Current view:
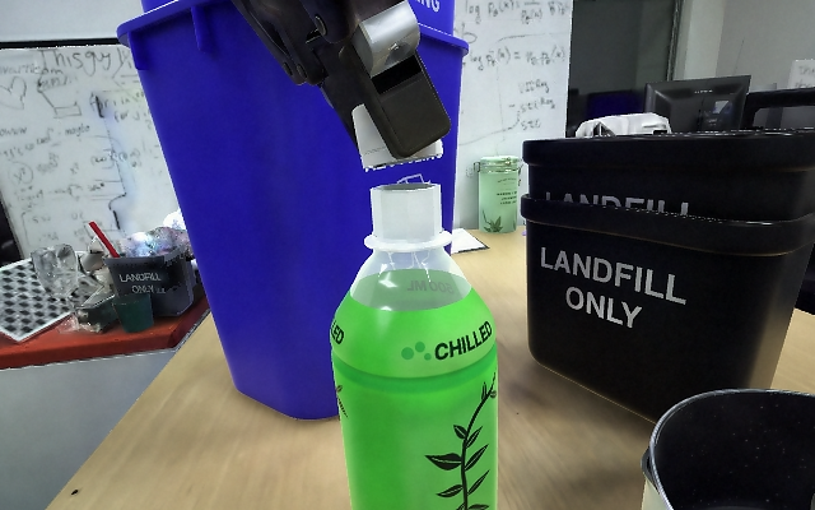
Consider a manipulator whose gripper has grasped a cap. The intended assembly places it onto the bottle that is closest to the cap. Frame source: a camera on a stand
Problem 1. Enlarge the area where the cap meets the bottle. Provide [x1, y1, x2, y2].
[340, 100, 490, 250]
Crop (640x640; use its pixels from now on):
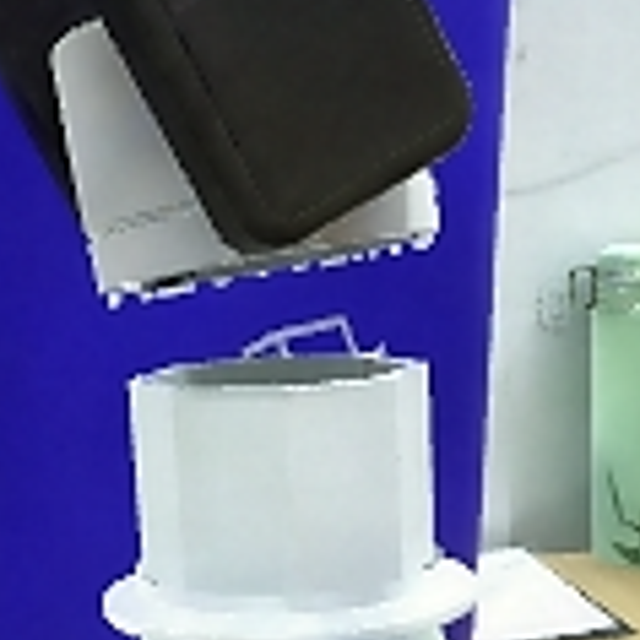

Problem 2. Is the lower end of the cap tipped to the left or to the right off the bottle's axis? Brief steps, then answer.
Lower end at (269, 265)
10 mm back along its center line: (247, 147)
If it were straight, that would be at (262, 145)
The difference has a component of 15.3 px to the left
At about 11.72 px/mm, that's 15.3 / 11.72 = 1.3 mm
Its top leans asin(1.3 / 10) = 7° that way, so its lower end points to the right
So: right

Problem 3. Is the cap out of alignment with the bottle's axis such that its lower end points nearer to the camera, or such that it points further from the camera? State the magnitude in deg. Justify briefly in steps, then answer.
If it were straight, the cap would be seen about 87° from end-on
It's seen about 92° from end-on
Its top leans 92 - 87 = 5° further from the camera, so its lower end points nearer to the camera
So: nearer, 5 degrees
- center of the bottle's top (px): (279, 371)
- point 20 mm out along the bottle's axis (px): (266, 120)
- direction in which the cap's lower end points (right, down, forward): [0.18, 0.97, 0.19]
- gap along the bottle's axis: 8.2 mm
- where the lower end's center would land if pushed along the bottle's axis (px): (274, 360)
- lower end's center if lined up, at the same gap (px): (274, 270)
